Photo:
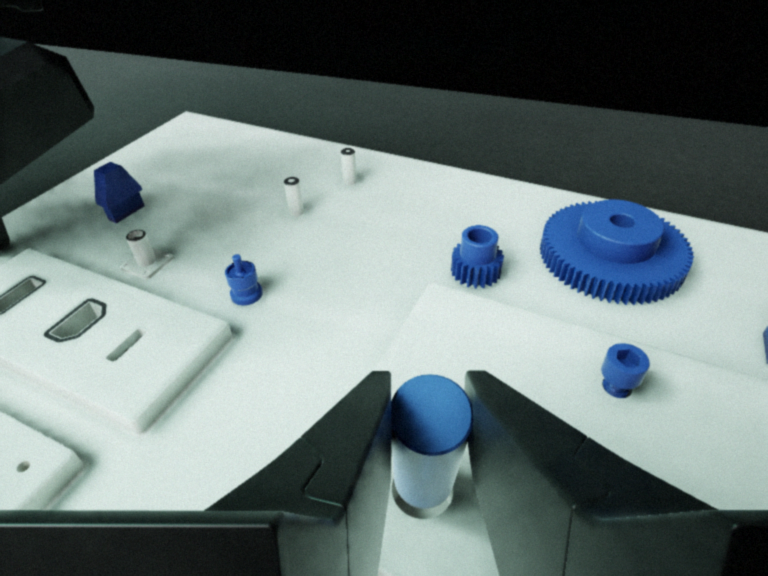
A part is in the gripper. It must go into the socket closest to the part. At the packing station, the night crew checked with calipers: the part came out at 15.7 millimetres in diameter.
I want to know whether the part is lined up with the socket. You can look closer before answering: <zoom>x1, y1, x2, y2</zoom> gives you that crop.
<zoom>230, 256, 550, 576</zoom>
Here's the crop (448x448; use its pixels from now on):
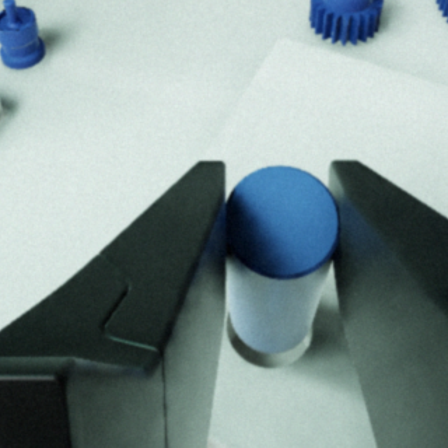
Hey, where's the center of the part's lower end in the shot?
(271, 310)
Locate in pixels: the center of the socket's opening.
(269, 325)
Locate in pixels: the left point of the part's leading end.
(229, 306)
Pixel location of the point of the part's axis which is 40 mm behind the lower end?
(279, 240)
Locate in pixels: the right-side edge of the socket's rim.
(312, 328)
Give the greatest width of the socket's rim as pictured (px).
85 px
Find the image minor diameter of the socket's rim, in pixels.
79 px
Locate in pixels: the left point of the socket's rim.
(227, 321)
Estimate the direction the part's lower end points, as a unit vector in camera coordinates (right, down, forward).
[0.03, 0.55, 0.83]
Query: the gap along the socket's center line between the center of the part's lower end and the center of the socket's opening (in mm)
9.2 mm
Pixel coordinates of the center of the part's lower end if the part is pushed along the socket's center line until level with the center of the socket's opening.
(270, 333)
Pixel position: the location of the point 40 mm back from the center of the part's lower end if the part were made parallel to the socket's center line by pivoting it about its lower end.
(277, 180)
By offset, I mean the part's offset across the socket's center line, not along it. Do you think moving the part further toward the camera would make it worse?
Yes
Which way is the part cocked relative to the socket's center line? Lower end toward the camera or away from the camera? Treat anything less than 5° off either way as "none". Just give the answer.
away
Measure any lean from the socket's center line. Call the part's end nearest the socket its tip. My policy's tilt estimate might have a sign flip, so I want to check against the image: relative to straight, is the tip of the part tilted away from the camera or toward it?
The tip is tilted away from the camera.
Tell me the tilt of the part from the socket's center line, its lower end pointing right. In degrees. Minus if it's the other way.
-1
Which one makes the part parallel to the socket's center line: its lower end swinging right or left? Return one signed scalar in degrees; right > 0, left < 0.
1
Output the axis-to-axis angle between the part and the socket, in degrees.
14°
